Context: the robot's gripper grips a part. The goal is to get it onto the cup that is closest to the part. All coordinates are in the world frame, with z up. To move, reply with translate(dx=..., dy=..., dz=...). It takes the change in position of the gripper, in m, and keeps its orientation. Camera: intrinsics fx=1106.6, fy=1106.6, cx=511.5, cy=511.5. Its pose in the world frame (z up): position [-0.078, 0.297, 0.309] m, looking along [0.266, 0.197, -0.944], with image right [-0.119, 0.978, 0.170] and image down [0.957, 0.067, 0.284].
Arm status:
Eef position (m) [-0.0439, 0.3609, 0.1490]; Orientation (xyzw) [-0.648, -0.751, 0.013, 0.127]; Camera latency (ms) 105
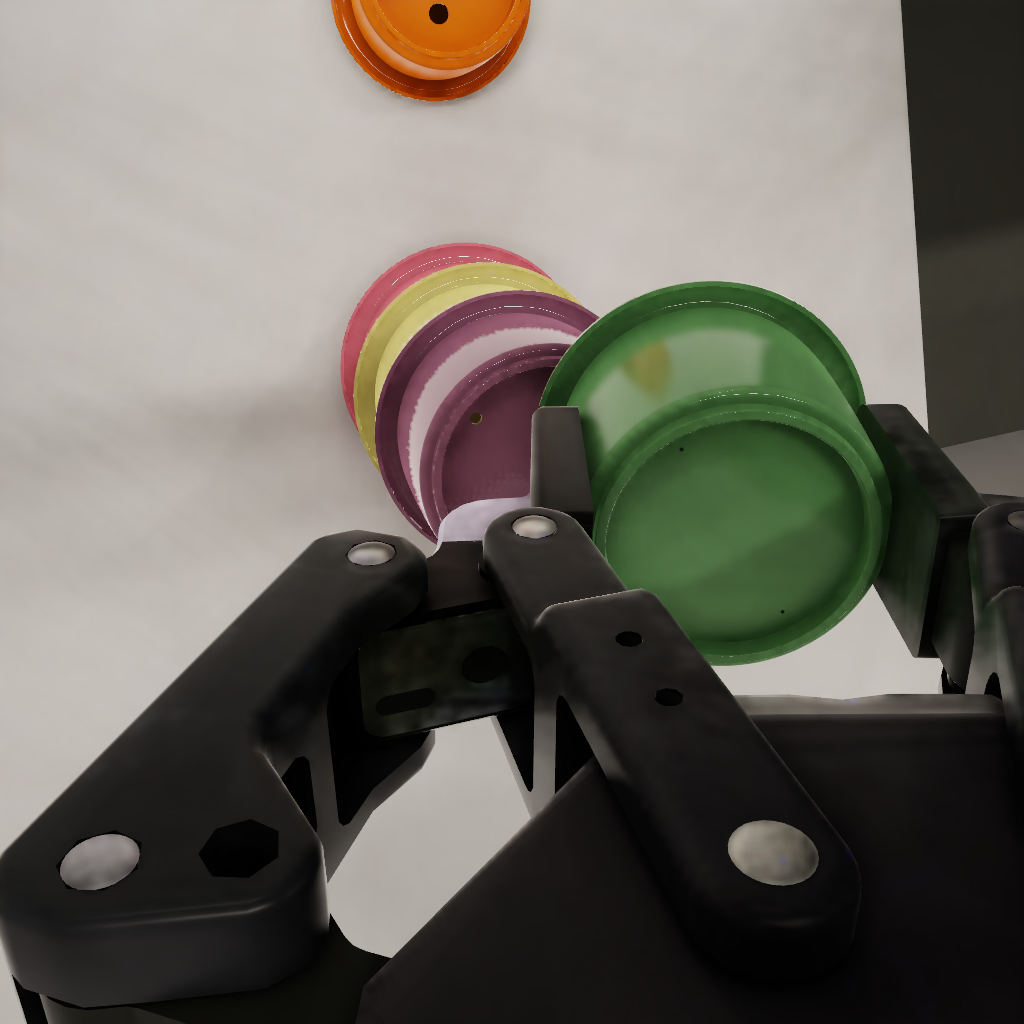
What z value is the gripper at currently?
0.1490
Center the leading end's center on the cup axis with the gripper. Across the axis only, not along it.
translate(dx=0.0121, dy=-0.0200, dz=0.0000)
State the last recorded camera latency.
105 ms
